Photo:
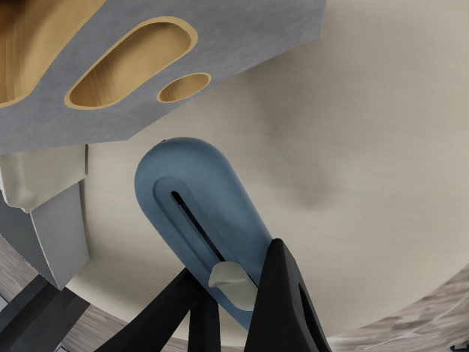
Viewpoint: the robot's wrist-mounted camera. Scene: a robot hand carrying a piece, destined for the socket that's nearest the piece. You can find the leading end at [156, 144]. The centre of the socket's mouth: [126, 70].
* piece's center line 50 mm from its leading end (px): [240, 270]
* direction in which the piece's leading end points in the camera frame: [-0.47, -0.83, -0.28]
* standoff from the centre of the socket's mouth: 19.3 mm
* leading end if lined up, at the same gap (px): [150, 137]
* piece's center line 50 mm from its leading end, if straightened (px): [229, 298]
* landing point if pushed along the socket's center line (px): [135, 85]
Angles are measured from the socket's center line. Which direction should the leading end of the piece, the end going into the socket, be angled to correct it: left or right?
right
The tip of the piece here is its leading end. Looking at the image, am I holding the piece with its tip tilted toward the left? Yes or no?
Yes
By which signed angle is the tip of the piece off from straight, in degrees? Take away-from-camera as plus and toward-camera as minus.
-12.3°
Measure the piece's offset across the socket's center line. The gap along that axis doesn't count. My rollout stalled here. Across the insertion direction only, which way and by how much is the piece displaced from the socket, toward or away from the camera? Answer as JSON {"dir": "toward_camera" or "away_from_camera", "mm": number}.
{"dir": "away_from_camera", "mm": 10.3}
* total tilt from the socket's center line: 15.4°
